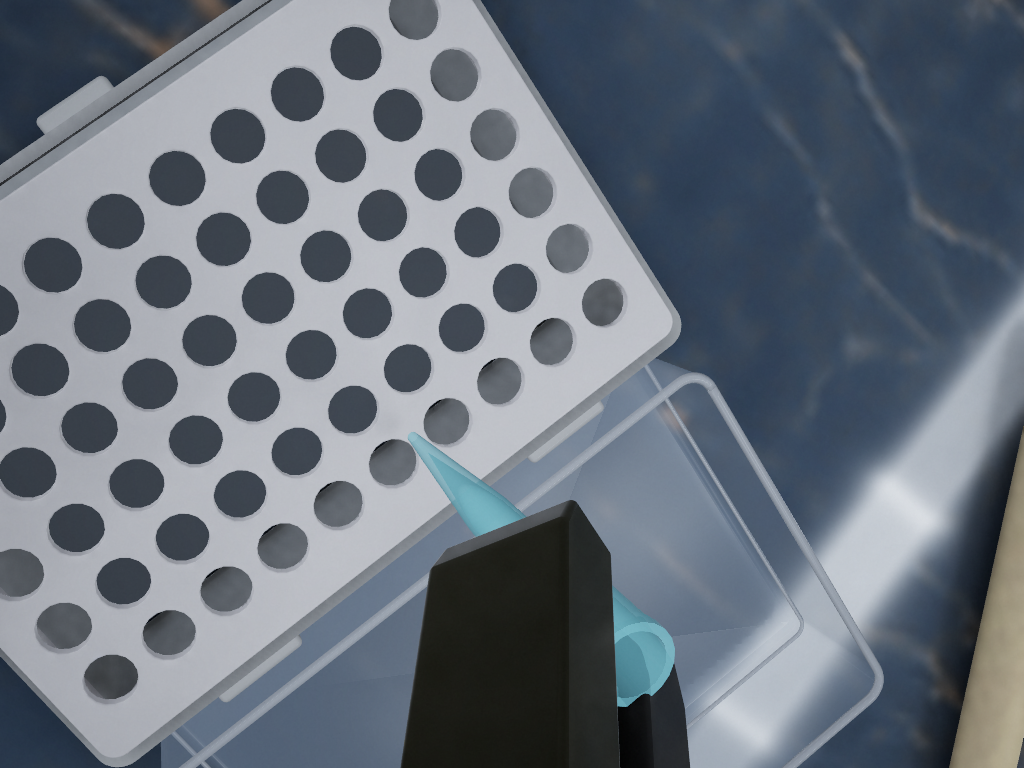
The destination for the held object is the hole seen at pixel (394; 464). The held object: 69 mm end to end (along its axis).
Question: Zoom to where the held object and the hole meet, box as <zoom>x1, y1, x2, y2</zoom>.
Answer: <zoom>340, 360, 520, 540</zoom>
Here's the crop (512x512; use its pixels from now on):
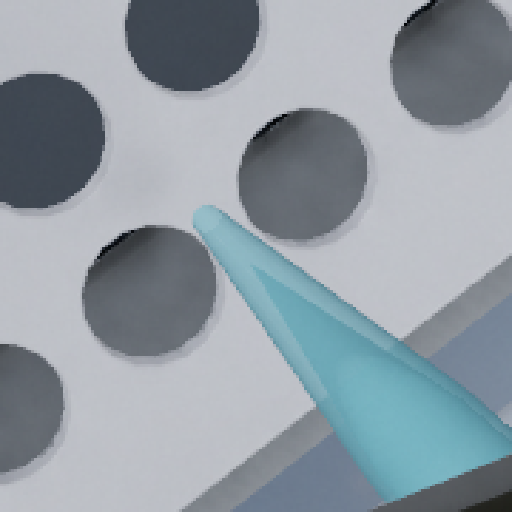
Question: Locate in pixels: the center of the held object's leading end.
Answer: [206, 218]
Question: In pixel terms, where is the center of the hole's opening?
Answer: [154, 296]
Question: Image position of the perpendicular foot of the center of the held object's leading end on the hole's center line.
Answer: [165, 310]
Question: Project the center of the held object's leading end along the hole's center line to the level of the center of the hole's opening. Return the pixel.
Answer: [194, 205]
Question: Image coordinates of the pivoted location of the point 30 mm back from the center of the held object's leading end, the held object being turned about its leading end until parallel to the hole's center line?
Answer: [339, 353]
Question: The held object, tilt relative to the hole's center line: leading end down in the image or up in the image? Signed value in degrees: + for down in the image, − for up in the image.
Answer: -7.9
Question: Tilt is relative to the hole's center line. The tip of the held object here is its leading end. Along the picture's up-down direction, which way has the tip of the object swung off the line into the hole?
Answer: Upward
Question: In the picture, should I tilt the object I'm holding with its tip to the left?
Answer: No
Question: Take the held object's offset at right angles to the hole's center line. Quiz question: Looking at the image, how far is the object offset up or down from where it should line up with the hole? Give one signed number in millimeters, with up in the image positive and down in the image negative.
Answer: +5 mm
